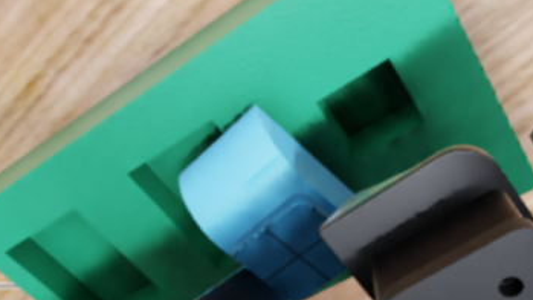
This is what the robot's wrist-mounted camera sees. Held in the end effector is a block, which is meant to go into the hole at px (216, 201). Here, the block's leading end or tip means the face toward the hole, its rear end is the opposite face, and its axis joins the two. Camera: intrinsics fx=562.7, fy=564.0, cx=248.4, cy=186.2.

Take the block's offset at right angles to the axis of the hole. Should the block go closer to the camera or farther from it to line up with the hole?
Farther

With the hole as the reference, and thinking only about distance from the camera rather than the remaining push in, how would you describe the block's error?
Closer to the camera than the target

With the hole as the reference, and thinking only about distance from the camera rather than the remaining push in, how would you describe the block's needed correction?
Further from the camera

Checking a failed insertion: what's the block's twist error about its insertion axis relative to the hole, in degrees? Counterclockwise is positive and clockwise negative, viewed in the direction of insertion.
11°

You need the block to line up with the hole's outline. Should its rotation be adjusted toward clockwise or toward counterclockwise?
It should be adjusted toward clockwise.

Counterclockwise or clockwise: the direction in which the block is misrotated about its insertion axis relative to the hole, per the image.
counterclockwise

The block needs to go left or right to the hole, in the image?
Left

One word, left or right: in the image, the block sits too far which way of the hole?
right

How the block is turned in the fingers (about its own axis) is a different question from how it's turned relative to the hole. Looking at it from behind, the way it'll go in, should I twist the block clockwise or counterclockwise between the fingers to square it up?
clockwise

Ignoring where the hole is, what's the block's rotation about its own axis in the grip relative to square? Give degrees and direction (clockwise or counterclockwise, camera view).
6° counterclockwise

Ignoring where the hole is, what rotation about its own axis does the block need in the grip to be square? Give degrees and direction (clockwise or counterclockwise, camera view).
6° clockwise
